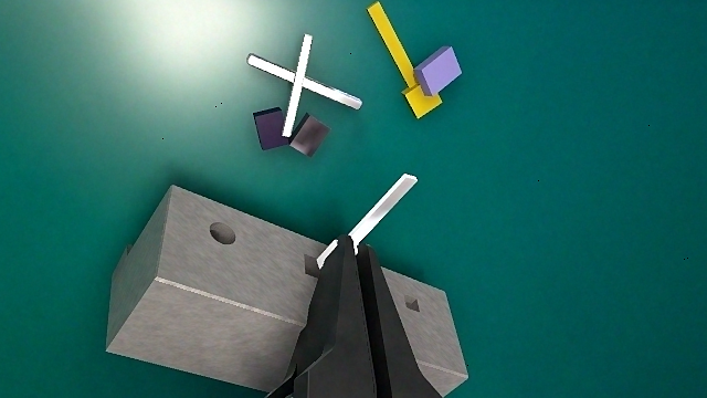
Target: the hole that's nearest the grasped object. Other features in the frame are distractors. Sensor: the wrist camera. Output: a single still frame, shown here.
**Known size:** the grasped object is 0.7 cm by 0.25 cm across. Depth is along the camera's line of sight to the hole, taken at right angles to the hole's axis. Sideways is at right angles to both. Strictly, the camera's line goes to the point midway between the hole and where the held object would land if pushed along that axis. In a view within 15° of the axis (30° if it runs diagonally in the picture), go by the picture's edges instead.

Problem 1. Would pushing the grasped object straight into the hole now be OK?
Not yet. Turn the grasped object 13.9 deg clockwise, as seen from its back end. Then slide it straight in.
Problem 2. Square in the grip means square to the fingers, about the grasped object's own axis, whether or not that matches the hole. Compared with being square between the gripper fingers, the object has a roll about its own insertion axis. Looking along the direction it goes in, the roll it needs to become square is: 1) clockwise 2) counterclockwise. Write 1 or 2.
1
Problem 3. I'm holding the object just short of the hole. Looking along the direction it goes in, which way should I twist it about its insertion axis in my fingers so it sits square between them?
Clockwise
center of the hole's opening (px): [324, 271]
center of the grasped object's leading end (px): [331, 266]
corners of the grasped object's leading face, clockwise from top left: [316, 259], [342, 263], [345, 273], [319, 269]
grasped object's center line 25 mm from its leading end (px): [402, 190]
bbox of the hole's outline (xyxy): [304, 253, 345, 288]
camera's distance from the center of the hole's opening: 13.2 cm
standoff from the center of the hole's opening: 1.8 mm
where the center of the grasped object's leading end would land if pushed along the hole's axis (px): [326, 271]
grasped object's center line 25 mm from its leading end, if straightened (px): [402, 189]
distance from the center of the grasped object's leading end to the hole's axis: 0.4 mm
